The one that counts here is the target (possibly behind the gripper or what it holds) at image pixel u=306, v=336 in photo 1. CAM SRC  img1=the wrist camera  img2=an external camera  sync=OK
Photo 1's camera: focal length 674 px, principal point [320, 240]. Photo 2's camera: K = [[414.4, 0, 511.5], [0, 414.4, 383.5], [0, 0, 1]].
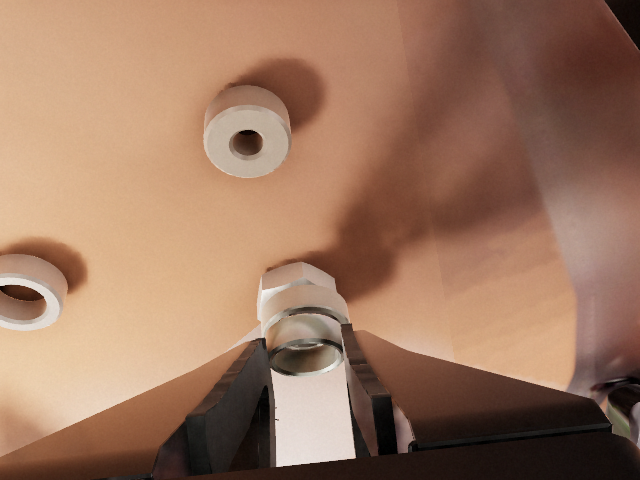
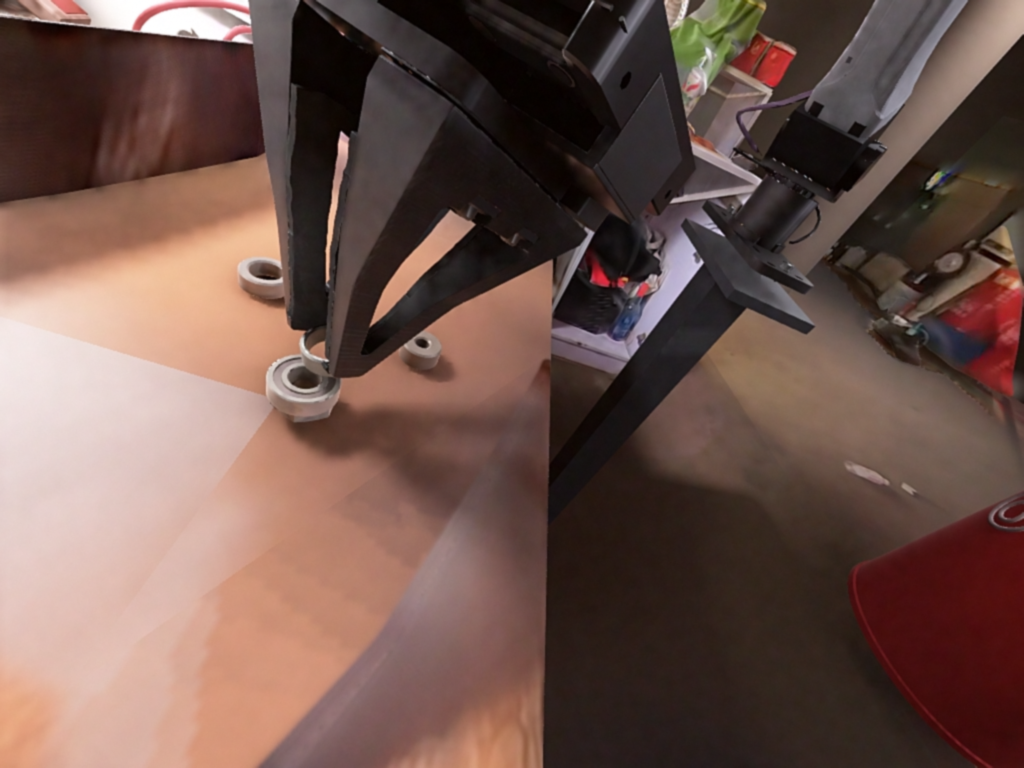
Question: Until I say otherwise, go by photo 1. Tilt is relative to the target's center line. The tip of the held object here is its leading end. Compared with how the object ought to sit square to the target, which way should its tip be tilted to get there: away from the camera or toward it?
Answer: Away from the camera

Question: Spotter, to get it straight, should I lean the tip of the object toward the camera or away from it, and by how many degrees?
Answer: Away from the camera, 9°

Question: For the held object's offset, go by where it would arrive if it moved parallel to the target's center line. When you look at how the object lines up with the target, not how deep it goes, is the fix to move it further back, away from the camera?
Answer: Yes

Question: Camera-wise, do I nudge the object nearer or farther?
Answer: farther

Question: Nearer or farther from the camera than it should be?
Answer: nearer
